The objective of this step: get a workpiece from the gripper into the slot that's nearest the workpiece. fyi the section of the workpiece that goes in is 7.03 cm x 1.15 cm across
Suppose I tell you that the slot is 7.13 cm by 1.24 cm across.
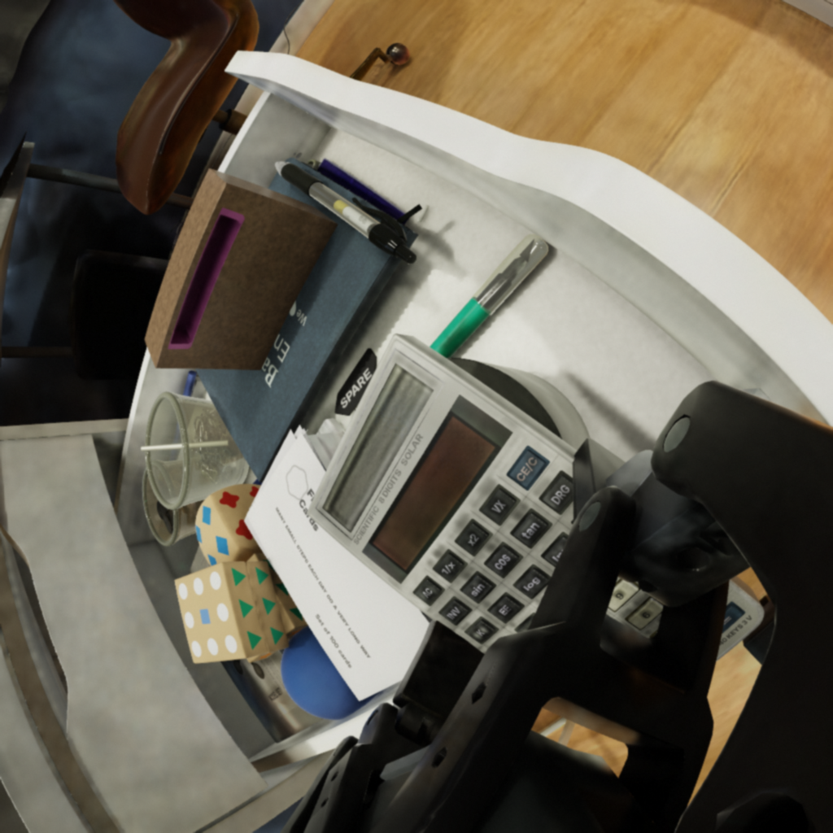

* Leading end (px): (352, 431)
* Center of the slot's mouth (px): (202, 284)
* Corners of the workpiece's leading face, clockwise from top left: (393, 333), (411, 333), (324, 502), (305, 513)
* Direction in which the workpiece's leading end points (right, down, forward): [-0.78, -0.58, 0.25]
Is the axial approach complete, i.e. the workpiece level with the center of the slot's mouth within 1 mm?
No
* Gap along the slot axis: 116.3 mm
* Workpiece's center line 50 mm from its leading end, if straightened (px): (460, 556)
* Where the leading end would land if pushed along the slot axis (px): (218, 261)
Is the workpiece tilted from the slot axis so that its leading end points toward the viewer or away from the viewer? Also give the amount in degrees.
Toward, 5°
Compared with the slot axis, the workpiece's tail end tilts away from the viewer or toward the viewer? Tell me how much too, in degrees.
Away, 5°
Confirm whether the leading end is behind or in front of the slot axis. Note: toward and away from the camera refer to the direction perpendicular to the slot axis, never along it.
In front
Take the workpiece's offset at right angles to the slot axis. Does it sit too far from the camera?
No.
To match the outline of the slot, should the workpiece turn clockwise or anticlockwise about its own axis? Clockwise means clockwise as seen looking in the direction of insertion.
Clockwise
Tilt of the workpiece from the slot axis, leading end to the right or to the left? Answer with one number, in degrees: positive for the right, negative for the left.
-11
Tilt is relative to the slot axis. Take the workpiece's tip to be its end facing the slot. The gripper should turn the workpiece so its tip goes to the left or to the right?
So the tip goes to the right.
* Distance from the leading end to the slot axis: 13.7 mm
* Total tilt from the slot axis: 12°
